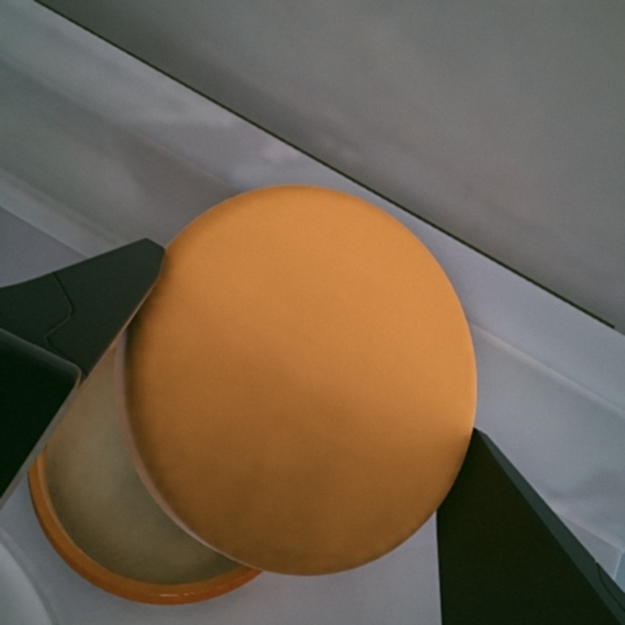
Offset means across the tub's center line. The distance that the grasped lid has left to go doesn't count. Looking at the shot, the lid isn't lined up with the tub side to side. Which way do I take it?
Left
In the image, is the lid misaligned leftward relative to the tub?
No
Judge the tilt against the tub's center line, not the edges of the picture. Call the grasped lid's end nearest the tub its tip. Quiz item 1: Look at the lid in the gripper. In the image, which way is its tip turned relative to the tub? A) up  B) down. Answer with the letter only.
A
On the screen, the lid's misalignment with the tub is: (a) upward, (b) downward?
(a) upward
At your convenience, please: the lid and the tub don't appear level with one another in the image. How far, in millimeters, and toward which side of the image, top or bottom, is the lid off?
Toward the top, 7.0 mm
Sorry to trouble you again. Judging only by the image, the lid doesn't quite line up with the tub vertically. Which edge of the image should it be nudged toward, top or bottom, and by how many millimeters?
Bottom, 7.0 mm
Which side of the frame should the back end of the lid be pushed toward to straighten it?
Left
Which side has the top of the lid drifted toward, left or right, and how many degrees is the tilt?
Right, 16.3°
